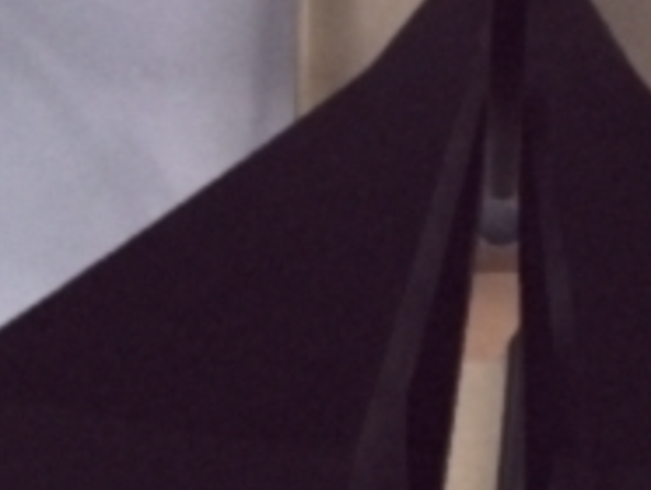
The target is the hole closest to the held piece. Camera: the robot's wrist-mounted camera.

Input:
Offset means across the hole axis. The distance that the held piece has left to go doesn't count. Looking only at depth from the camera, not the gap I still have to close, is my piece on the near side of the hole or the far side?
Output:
It's on the near side.
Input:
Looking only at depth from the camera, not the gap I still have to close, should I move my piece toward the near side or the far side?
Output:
Toward the far side.
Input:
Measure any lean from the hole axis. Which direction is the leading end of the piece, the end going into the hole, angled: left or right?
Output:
right
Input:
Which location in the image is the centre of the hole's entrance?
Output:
(499, 224)
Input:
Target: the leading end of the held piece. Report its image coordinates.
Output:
(502, 188)
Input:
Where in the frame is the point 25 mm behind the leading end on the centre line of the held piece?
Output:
(507, 75)
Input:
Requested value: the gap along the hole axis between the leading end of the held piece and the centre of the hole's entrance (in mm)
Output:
15.4 mm
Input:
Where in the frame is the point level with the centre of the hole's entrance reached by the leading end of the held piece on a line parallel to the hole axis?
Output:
(486, 242)
